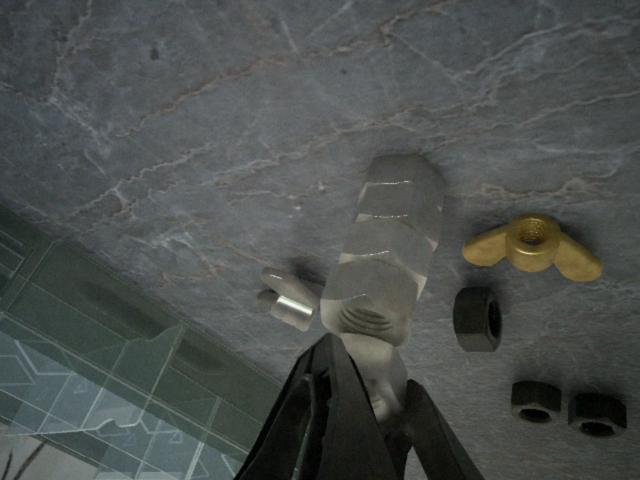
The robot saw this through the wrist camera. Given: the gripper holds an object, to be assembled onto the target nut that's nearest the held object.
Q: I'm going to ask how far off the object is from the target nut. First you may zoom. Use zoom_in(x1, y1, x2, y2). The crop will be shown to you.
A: zoom_in(260, 260, 450, 450)
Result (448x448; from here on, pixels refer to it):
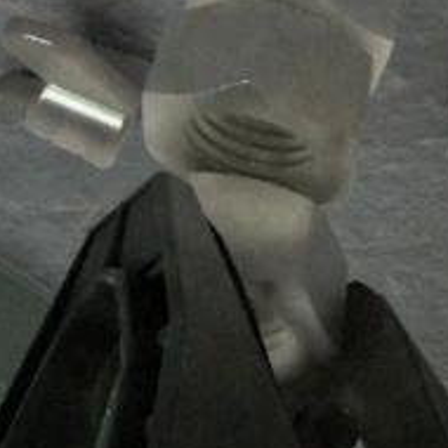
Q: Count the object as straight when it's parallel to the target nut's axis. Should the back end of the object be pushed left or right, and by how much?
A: Left, 4°
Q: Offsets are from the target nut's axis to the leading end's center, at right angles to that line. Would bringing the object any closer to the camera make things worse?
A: No
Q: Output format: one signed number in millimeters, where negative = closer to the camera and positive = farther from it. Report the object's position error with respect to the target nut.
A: 11.5
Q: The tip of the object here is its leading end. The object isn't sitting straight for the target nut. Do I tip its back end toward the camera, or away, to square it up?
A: Away
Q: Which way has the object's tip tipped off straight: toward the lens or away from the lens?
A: Away from the lens, by 8°.
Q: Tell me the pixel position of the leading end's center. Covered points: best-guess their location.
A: (235, 233)
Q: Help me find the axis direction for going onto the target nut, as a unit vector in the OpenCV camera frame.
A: [0.27, -0.77, 0.57]
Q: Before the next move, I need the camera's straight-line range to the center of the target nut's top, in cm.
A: 15.3 cm
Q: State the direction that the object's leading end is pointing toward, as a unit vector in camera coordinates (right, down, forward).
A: [0.19, -0.70, 0.69]
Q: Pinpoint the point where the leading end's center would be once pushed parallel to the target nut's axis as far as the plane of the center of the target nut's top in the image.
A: (242, 205)
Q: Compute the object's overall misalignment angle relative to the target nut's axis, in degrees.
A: 9 degrees
